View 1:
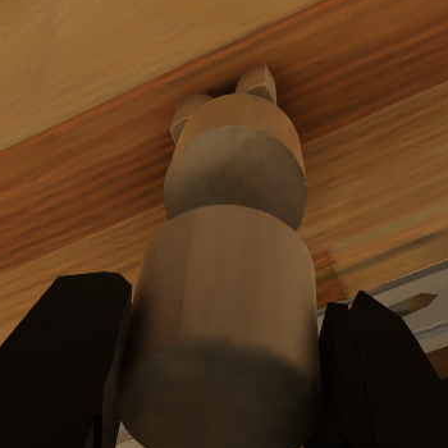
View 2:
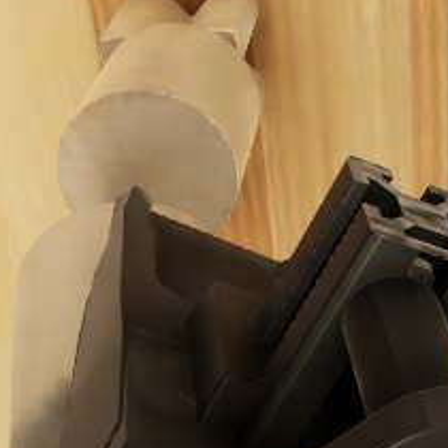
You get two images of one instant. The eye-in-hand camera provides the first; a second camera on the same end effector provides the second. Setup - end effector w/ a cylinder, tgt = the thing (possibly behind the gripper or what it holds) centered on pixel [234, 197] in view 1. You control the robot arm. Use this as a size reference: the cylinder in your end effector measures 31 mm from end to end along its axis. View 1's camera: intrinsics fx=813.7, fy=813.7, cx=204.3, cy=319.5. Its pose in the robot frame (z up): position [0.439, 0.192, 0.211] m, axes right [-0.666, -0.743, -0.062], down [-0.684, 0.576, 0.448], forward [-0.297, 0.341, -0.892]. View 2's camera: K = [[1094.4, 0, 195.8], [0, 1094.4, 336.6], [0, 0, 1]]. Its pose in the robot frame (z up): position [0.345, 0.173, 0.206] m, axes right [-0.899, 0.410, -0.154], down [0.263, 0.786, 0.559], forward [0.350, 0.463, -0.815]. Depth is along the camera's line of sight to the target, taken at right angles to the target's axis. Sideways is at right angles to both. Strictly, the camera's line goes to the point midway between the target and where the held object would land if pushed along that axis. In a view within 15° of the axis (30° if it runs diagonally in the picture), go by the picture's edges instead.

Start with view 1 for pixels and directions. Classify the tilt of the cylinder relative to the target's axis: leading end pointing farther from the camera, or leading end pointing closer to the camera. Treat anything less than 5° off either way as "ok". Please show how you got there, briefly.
If it were straight, the cylinder would be seen about 23° from end-on
It's seen about 39° from end-on
Its tail end leans 39 - 23 = 16° farther from the camera, so its leading end points closer to the camera
So: closer

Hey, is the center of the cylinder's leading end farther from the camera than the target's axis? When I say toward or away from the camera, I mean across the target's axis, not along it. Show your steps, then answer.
View 1: leading end at (227, 273), target at (234, 197)
View 2: leading end at (125, 290), target at (146, 178)
Let g be the gap along the axis, d the offset away from view 1's camera, and s the offset to the right in view 1
s ≈ -0.1 mm
In view 1 it looks 12.6 mm out along the axis: 0.31 g + 0.95 d = 12.6
In view 2 it looks 14.5 mm out along the axis: 0.48 g - 0.01 d - 0.88 s = 14.5
Solving: g = 30.1 mm, d = 3.4 mm
So: yes
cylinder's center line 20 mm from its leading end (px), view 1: (221, 358)
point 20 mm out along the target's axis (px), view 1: (231, 232)
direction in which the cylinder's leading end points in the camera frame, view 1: [0.07, -0.68, 0.73]
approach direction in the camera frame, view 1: [0.06, -0.45, 0.89]
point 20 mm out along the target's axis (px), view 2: (118, 241)
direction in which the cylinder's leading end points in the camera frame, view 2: [-0.11, -0.63, 0.77]
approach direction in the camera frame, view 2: [0.15, -0.56, 0.81]
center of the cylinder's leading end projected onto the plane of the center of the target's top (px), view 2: (165, 187)
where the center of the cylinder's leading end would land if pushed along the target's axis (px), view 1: (232, 212)

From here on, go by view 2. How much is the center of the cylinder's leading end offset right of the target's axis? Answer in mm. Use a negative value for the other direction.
3.3

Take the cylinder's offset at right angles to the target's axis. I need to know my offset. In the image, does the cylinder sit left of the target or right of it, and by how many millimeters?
Right of it, 3.3 mm
